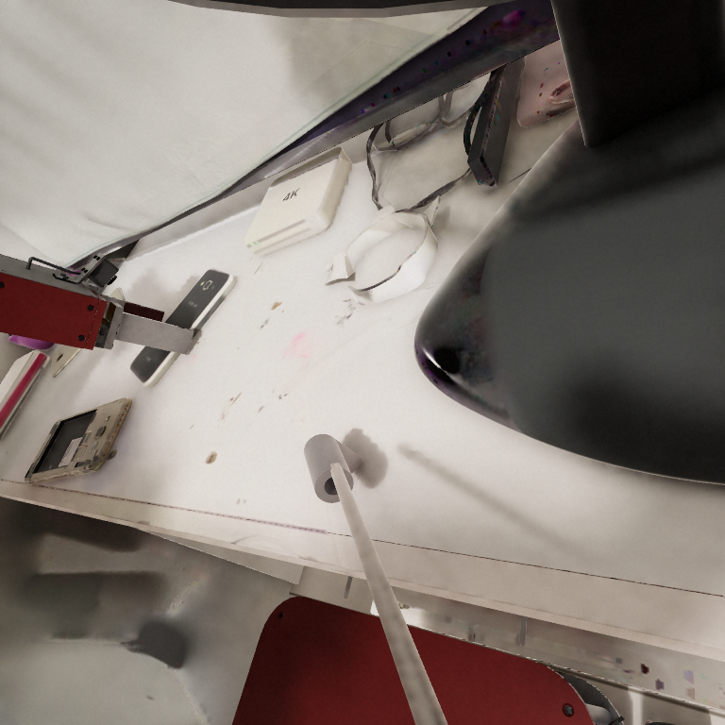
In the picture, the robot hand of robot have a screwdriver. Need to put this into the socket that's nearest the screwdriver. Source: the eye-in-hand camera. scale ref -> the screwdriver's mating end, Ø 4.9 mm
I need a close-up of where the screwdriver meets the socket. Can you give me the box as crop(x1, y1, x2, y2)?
crop(260, 380, 400, 520)
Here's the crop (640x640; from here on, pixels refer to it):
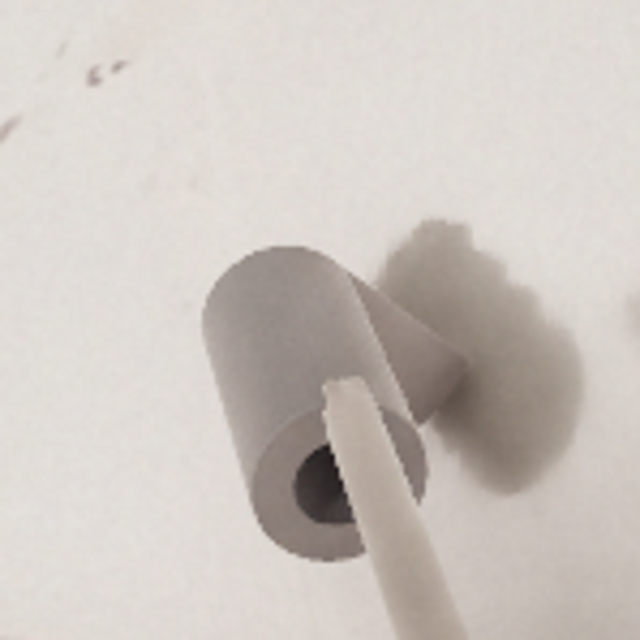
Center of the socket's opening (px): [340, 482]
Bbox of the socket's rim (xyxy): [293, 440, 387, 525]
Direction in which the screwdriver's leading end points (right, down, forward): [-0.19, -0.13, 0.97]
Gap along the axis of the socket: 13 mm
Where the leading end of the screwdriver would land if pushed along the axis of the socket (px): [312, 317]
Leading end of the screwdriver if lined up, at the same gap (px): [367, 555]

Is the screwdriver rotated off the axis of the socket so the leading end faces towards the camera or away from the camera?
Away

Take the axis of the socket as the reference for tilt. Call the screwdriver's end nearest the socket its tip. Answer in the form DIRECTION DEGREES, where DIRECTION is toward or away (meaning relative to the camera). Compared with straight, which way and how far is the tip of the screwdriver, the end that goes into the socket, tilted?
away 10

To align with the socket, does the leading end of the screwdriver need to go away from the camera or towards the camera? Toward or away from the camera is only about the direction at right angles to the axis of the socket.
Away

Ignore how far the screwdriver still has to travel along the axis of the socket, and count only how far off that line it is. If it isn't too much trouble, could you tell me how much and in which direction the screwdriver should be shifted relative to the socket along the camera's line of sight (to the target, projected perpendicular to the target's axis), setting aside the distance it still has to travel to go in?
19 mm away from the camera

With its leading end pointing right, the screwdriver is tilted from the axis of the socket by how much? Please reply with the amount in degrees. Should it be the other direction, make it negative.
1
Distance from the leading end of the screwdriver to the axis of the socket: 19 mm
